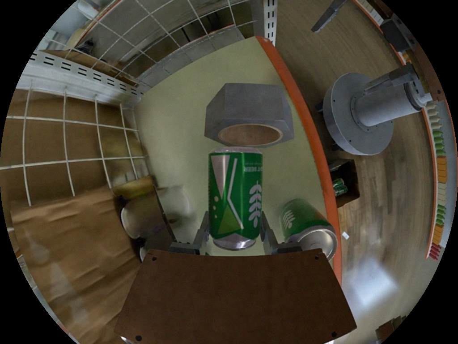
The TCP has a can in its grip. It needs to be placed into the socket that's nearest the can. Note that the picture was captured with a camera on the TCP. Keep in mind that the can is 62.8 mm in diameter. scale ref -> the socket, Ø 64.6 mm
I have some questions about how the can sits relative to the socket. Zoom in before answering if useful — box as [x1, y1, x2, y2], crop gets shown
[130, 40, 340, 250]
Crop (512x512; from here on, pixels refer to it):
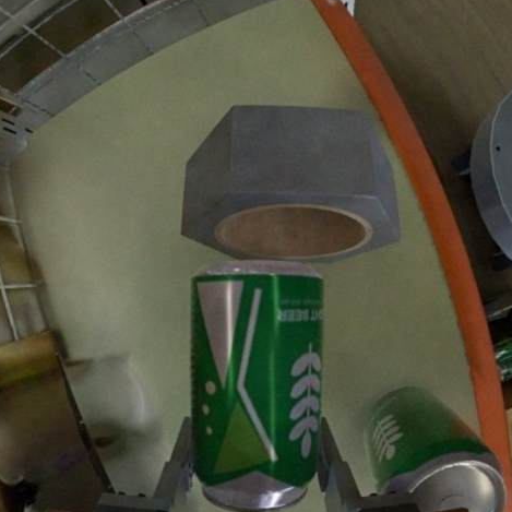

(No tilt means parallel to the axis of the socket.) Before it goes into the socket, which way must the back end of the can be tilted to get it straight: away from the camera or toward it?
The back end must be tilted 10° toward the camera.

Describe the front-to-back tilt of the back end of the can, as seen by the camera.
Leaning away from the camera

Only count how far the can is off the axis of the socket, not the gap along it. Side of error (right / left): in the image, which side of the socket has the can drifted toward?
Left

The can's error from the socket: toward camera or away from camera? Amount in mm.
Away from camera, 9.8 mm.

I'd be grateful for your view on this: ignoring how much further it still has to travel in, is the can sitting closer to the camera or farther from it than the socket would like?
farther

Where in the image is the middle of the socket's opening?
(293, 236)

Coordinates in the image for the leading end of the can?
(257, 265)

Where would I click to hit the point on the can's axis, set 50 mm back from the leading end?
(256, 372)

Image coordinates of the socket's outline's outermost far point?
(290, 256)

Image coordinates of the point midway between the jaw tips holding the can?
(255, 430)

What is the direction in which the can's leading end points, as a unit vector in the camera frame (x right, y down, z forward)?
[0.01, -1.00, -0.05]

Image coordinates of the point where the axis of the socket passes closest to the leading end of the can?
(293, 260)

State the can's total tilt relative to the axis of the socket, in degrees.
10 degrees
